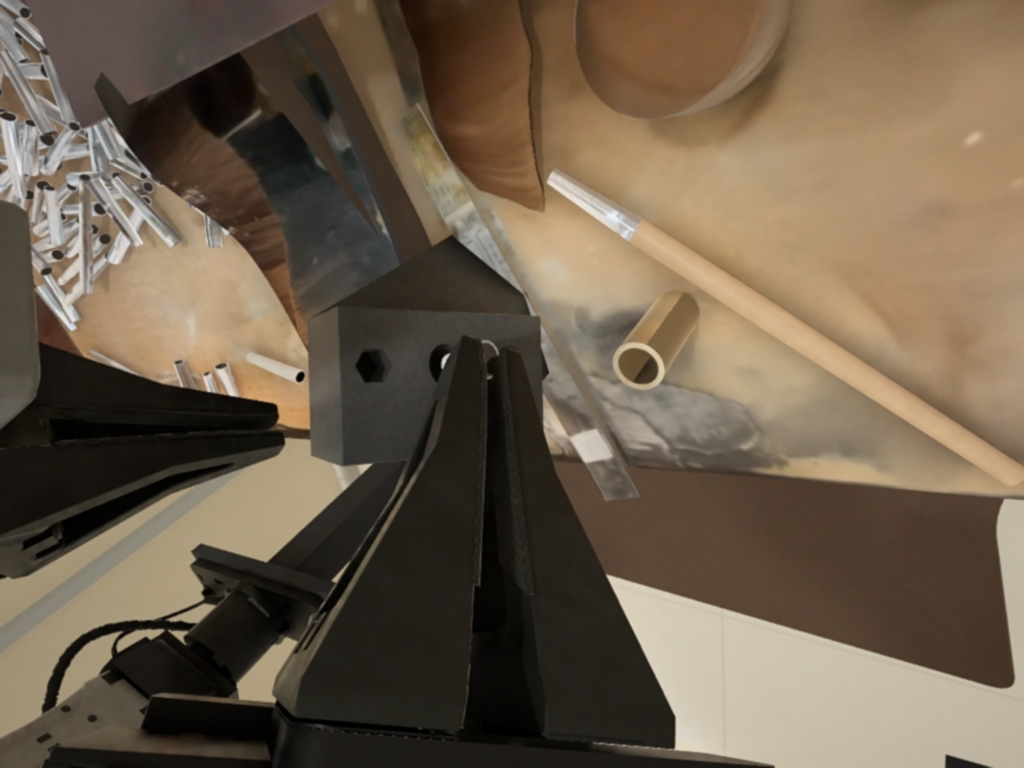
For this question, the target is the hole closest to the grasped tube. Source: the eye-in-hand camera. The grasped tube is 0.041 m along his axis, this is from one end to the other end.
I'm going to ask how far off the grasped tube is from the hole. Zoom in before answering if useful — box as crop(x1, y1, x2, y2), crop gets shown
crop(420, 310, 520, 410)
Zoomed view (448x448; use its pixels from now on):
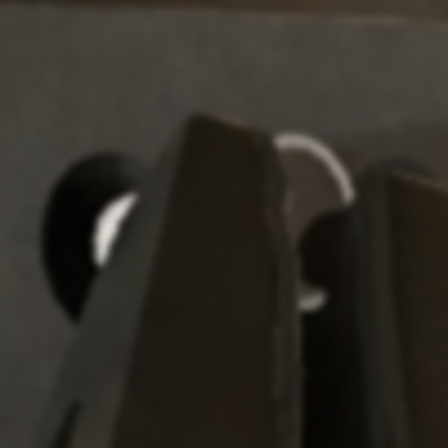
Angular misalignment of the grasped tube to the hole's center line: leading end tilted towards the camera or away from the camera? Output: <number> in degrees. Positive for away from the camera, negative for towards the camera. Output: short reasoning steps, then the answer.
Leading end at (131, 248)
30 mm back along its center line: (244, 230)
If it were straight, that would be at (374, 223)
The difference has a component of 121.6 px towards the camera
At about 16.0 px/mm, that's 121.6 / 16.0 = 7.6 mm
Its back end leans asin(7.6 / 30) = 15° that way, so its leading end points away from the camera
Answer: 15
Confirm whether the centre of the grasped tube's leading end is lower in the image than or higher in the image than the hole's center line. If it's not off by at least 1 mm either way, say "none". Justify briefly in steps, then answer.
Leading end at (131, 248), hole at (116, 247)
Gap along the axis ≈ 1.4 mm
Pushed straight in, it lands at (121, 249)
Its miss has a component of 2.1 px down in the image
Scale that way ≈ 15.47 px/mm
Offset = 2.1 / 15.47 = 0.1 mm
Answer: none
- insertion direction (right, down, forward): [-0.53, 0.02, 0.85]
